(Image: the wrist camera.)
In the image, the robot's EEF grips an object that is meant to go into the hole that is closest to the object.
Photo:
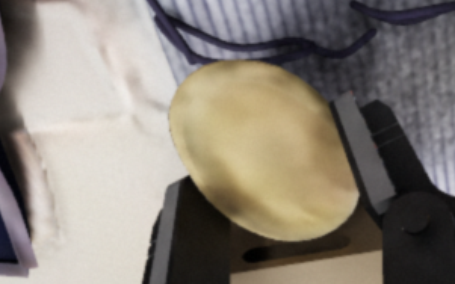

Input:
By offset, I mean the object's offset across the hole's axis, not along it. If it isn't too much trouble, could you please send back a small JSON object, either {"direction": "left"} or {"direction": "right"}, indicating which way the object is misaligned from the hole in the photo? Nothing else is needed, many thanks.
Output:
{"direction": "right"}
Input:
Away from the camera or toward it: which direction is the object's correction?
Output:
Toward the camera.
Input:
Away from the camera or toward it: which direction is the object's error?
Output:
Away from the camera.
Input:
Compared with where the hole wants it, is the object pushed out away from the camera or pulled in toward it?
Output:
Pushed out
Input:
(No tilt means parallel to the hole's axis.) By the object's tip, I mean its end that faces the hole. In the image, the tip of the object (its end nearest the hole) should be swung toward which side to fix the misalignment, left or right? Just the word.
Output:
left
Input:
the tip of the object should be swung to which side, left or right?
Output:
left
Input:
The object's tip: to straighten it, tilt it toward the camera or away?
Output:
Toward, by 18°.
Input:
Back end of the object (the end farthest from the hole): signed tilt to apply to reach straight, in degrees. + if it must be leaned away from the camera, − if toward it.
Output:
18°
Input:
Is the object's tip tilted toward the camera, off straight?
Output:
No.
